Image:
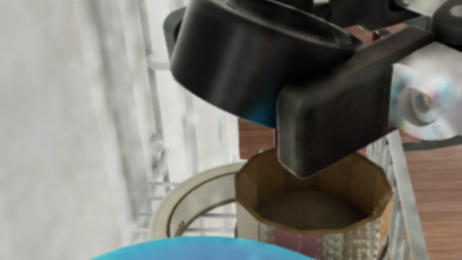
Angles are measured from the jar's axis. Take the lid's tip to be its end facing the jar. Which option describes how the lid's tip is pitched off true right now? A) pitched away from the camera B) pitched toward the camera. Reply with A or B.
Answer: B
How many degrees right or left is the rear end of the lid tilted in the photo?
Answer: 21.9° right.
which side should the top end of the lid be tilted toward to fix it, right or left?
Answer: left
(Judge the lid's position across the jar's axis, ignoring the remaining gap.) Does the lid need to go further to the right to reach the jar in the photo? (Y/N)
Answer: Y
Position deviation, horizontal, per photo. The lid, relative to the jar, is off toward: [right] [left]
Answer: Left
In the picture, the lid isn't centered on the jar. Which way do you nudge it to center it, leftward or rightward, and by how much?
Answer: Rightward, 13.8 mm
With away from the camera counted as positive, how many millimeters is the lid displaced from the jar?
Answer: 11.5 mm
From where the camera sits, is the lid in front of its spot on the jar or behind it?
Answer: behind
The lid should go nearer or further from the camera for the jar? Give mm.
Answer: Nearer, 11.5 mm.
